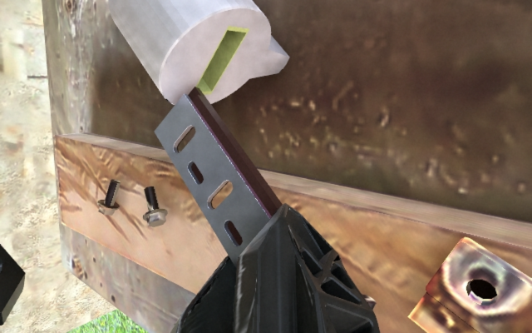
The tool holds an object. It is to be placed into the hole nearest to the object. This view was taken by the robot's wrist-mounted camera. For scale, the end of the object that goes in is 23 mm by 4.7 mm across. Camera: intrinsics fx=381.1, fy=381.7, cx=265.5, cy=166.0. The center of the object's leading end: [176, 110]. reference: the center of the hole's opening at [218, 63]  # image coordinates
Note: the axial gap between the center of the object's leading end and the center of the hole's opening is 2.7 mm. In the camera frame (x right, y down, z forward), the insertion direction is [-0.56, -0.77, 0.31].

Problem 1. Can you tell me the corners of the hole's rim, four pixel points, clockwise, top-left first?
[227, 30], [246, 32], [211, 91], [193, 91]
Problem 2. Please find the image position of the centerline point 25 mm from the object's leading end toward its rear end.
[209, 160]
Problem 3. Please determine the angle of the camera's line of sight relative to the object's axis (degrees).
52
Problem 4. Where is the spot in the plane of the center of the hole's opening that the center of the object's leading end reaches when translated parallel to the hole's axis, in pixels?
[172, 104]
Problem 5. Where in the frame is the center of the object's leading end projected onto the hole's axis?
[222, 68]
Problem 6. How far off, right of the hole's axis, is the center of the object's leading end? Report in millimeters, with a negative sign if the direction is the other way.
-22
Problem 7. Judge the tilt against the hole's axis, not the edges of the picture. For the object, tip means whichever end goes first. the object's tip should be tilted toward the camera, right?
yes
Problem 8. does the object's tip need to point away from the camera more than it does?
no
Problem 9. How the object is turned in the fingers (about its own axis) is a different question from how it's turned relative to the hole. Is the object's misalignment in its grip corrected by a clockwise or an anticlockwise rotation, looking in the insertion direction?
Anticlockwise
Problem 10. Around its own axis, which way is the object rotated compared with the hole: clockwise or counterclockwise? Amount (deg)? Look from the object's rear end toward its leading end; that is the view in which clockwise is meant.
16° clockwise
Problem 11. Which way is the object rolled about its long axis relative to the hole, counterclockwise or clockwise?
Clockwise
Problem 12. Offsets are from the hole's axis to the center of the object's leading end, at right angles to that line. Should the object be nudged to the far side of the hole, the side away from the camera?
No
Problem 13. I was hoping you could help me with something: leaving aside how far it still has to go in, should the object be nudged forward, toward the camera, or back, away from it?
forward
